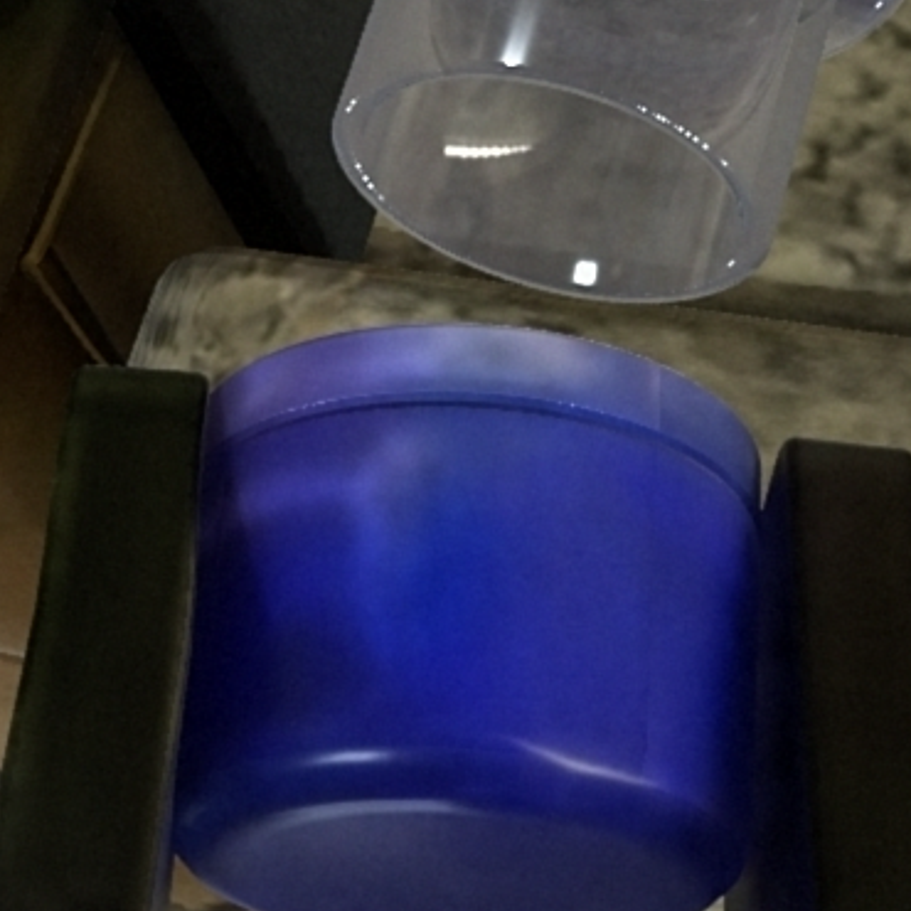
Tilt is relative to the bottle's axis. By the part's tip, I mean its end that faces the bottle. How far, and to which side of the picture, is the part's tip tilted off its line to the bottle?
11.9° to the left

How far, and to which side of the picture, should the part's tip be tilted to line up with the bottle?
11.9° to the right

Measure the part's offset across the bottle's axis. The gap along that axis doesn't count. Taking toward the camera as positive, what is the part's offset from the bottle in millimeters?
-1.8 mm

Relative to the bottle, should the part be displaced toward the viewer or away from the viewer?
Toward the viewer

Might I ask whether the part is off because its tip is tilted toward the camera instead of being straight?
No
